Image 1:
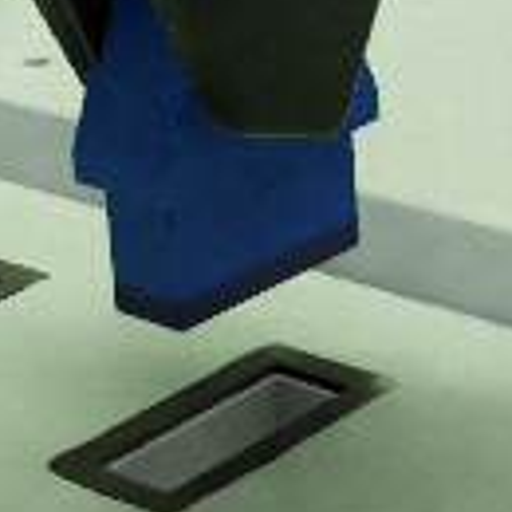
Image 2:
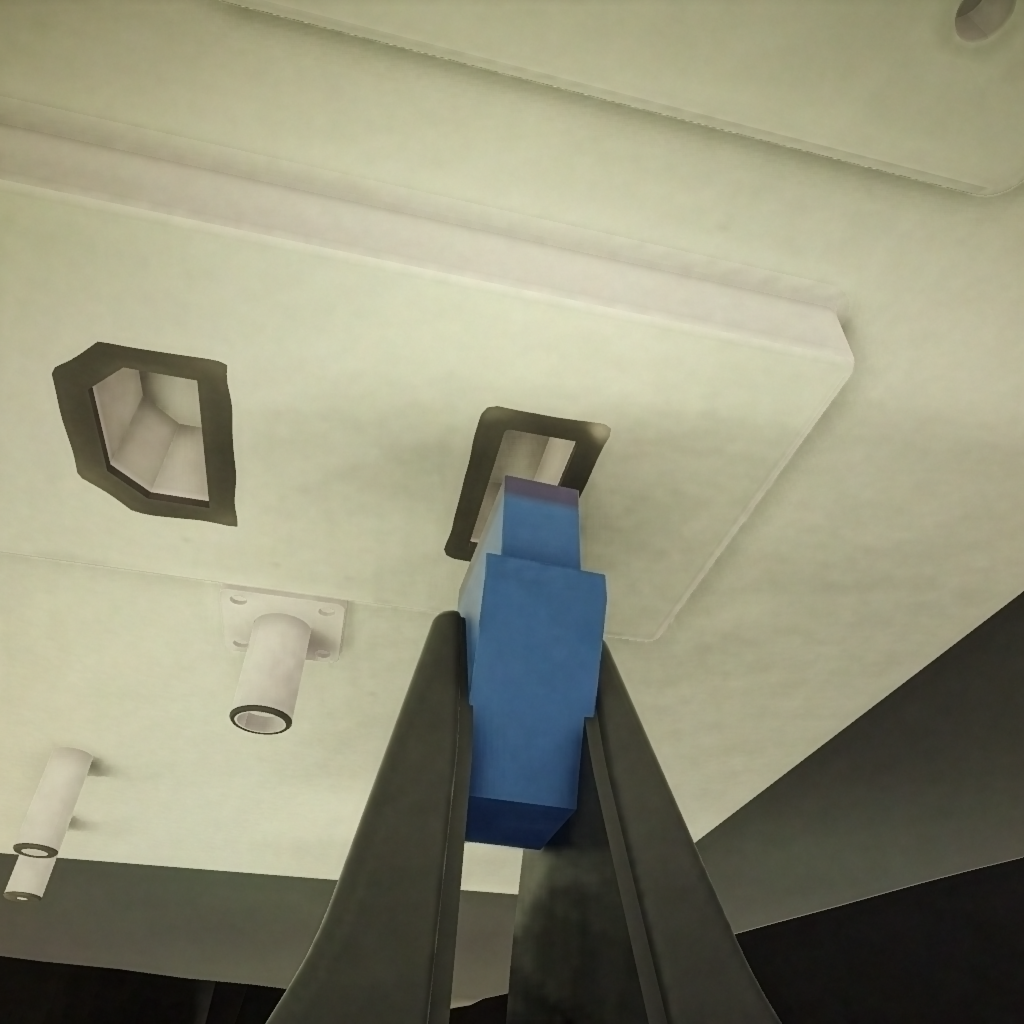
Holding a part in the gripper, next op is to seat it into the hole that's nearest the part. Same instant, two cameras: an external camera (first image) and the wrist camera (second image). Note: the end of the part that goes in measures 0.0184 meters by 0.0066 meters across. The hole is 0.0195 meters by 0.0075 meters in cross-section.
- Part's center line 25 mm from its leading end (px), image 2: (503, 814)
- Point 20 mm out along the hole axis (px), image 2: (516, 668)
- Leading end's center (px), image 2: (513, 544)
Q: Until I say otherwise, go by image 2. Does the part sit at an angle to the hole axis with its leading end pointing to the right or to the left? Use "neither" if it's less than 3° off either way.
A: neither
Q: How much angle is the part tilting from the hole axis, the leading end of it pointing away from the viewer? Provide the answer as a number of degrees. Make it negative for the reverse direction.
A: 0
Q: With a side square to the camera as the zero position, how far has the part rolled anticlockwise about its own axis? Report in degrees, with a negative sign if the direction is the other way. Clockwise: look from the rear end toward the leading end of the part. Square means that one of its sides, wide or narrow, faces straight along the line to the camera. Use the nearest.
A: -14
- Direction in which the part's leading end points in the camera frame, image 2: [0.03, -0.77, 0.64]
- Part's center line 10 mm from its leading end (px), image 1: (230, 143)
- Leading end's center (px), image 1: (240, 276)
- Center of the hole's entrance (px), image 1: (224, 423)
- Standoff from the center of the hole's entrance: 9.3 mm
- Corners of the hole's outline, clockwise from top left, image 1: (88, 462), (275, 360), (353, 386), (167, 494)
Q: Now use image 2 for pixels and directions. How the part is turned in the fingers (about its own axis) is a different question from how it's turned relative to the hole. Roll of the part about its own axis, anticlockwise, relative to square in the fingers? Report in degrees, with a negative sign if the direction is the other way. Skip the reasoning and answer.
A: -2
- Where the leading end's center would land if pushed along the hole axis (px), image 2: (515, 472)
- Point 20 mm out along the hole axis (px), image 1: (208, 153)
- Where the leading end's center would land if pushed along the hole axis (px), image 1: (247, 397)
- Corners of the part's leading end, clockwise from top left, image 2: (505, 474), (579, 489), (520, 601), (458, 590)
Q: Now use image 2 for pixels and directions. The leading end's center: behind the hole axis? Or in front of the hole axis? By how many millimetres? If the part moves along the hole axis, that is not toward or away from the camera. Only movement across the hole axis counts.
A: In front, 4.2 mm
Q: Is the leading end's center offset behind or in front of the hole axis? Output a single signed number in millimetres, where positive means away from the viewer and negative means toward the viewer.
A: -4.2
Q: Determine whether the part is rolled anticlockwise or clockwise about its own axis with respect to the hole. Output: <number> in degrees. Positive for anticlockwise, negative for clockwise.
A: -2
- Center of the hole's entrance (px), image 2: (518, 499)
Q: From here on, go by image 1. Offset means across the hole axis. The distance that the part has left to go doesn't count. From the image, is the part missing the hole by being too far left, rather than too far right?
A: No
